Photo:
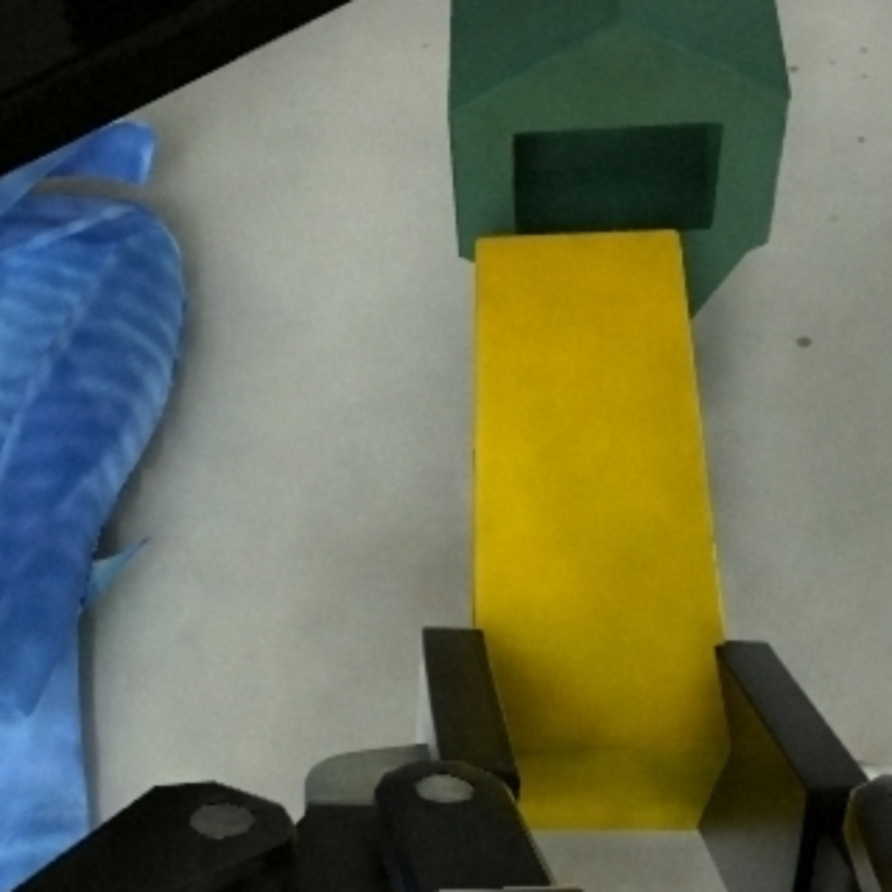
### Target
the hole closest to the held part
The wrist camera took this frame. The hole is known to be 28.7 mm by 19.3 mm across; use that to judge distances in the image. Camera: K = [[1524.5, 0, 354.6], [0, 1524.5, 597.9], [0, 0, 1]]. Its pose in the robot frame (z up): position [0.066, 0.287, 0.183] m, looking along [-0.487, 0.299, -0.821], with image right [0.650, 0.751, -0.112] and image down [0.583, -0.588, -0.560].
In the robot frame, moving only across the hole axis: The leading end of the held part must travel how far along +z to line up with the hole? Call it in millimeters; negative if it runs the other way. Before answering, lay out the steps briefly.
Move right ≈ 6.2 mm, along [0.69, 0.72, 0.05]
Move farther from the camera ≈ -6.9 mm, along [0.04, 0.04, -1.00]
z: 6.2 × 0.05 + -6.9 × -1.0 = 7.2 mm
Answer: 7.2
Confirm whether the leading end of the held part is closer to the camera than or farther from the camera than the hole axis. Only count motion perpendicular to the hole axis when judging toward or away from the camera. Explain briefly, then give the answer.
Leading end at [575, 281], hole at [614, 182]
Gap along the axis ≈ 11.8 mm
Pushed straight in, it lands at [573, 223]
Its miss has a component of 36.7 px farther from the camera
Scale that way ≈ 5.34 px/mm
Offset = 36.7 / 5.34 = 6.9 mm
Answer: Farther
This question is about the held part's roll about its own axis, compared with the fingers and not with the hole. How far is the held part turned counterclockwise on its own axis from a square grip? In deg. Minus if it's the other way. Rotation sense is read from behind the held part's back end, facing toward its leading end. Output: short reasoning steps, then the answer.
Across its leading end, its midline runs from [477, 284] to [674, 277]
Square in the fingers, that would run from [477, 274] to [672, 287]
So it's rolled about 8° counterclockwise
Answer: 8
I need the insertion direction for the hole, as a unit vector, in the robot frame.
[-0.72, 0.69, 0.00]
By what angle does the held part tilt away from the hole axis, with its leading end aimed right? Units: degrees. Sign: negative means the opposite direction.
0
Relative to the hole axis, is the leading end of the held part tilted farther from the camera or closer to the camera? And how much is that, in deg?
Farther, 3°
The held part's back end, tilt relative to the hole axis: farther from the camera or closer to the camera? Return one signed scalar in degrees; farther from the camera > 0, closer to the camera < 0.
-3
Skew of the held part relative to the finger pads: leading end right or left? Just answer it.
Right
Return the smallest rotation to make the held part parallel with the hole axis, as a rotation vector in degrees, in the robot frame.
[2, 2, 0]
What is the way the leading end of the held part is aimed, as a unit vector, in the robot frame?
[-0.72, 0.69, -0.05]
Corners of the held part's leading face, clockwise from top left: [475, 234], [679, 225], [670, 325], [479, 331]
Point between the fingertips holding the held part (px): [585, 717]
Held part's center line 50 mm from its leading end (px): [589, 557]
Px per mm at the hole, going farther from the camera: 5.5
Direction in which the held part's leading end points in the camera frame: [0.05, -0.80, 0.60]
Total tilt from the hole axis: 3°
